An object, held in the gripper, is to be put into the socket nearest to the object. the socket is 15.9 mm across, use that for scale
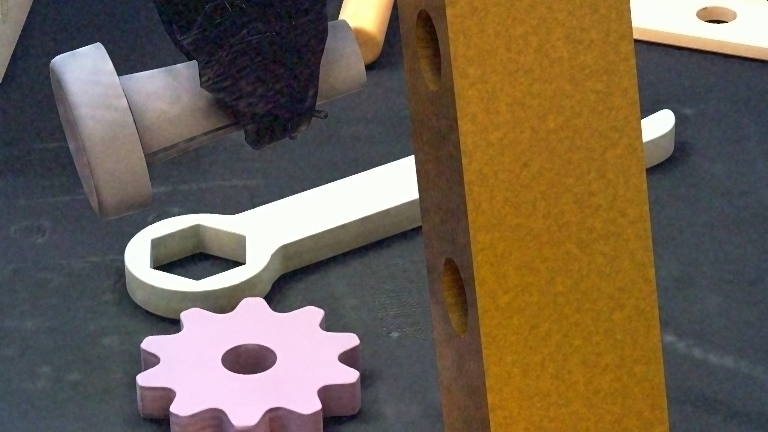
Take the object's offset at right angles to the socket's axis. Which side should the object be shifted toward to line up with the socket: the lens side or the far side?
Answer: the far side

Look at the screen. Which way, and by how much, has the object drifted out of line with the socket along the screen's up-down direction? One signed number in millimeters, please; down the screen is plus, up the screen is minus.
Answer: -2 mm

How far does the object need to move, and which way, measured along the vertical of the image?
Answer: 2 mm toward the bottom

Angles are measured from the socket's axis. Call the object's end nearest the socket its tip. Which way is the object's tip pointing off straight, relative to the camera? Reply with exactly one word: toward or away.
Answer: toward

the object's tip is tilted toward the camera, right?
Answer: yes

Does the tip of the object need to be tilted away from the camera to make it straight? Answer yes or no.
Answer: yes

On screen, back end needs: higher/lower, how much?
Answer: Higher, 8°

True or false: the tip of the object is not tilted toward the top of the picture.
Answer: False
